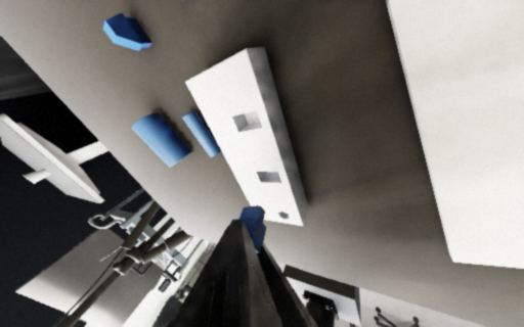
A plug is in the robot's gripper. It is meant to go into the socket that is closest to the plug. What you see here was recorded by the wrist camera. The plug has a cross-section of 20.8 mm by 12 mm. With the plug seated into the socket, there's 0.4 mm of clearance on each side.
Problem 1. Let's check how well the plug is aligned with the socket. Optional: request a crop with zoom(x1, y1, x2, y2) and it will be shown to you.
zoom(210, 150, 320, 260)
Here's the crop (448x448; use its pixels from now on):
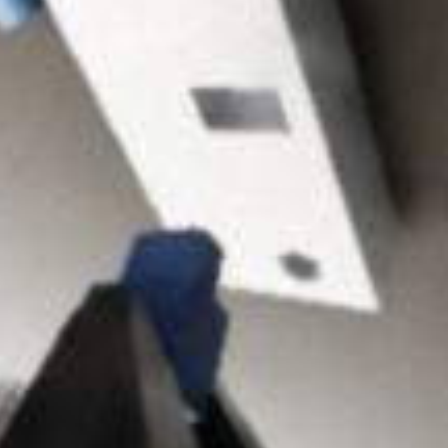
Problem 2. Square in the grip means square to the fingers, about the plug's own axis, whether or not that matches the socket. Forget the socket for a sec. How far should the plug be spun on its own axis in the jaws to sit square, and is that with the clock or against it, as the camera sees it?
7 degrees against the clock
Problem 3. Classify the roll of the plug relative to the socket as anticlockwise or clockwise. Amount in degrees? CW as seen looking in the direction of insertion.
7 deg anticlockwise
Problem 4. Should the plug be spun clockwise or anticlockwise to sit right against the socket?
clockwise
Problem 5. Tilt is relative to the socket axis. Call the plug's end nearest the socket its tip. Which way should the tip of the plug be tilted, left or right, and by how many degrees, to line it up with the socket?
Right, 11 degrees
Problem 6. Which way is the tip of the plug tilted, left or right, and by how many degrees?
Left, 11 degrees
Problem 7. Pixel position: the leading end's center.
(175, 243)
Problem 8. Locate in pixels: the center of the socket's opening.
(239, 110)
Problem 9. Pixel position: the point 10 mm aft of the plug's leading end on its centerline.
(159, 296)
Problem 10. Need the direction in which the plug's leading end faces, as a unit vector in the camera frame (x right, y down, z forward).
[0.22, -0.65, 0.73]
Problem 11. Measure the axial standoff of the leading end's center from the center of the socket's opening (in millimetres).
35.5
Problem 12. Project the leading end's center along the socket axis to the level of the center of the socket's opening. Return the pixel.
(247, 114)
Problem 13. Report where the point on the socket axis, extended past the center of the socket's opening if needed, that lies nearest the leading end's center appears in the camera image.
(165, 238)
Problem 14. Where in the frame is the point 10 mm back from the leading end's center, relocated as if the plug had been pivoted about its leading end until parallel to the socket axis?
(149, 291)
